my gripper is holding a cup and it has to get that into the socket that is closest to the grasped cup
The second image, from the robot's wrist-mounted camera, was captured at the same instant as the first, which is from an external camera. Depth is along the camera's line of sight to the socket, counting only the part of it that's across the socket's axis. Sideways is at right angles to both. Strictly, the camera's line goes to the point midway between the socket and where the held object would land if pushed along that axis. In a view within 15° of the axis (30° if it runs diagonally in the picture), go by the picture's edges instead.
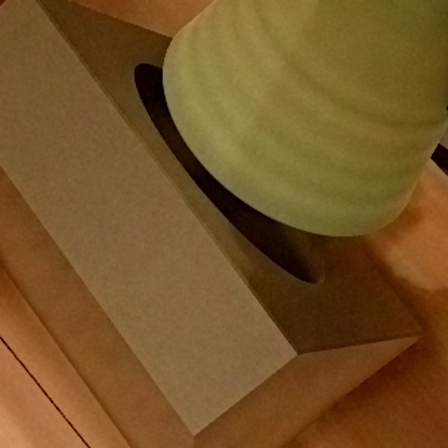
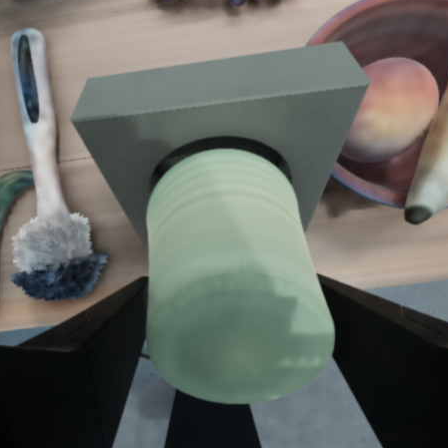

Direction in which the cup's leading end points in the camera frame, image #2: [0.04, -0.47, 0.88]
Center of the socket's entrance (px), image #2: [218, 194]
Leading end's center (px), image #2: [220, 224]
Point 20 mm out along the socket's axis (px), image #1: [286, 125]
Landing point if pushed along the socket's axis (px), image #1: [231, 172]
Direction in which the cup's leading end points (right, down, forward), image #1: [-0.38, 0.50, 0.78]
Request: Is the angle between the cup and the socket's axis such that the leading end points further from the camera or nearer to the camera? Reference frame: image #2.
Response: Further
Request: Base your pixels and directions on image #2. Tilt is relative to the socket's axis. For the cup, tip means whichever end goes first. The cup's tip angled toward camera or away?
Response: away
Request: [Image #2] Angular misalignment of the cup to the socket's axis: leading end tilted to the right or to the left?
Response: Left
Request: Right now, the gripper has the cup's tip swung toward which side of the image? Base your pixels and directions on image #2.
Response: Left
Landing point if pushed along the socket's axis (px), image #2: [218, 193]
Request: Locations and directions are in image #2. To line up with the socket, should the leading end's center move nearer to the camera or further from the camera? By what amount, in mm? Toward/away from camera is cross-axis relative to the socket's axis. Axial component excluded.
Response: Further, 1 mm
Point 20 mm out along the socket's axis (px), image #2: [220, 222]
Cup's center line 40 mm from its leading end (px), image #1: [368, 21]
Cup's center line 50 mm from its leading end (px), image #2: [229, 287]
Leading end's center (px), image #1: [289, 122]
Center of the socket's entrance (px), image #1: [232, 172]
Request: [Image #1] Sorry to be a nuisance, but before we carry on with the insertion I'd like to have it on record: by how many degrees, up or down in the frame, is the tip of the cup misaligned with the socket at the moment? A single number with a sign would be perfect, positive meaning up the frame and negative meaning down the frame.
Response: -9°
